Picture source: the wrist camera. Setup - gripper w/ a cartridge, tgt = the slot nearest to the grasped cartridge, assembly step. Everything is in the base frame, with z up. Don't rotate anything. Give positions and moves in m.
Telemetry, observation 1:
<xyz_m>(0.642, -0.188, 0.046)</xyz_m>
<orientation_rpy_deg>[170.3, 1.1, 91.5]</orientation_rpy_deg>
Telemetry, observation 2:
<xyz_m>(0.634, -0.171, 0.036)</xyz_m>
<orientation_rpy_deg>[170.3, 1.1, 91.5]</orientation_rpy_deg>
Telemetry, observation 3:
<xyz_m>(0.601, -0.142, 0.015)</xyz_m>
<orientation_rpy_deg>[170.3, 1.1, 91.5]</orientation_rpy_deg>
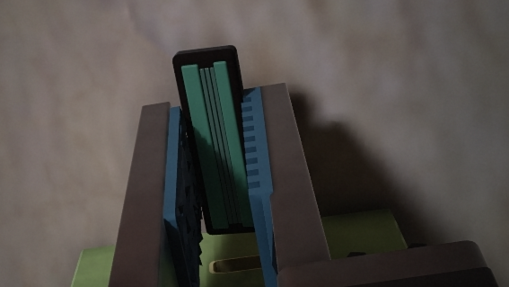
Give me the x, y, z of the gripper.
(0.601, -0.142, 0.015)

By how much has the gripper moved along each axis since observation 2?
(-0.033, 0.029, -0.021)
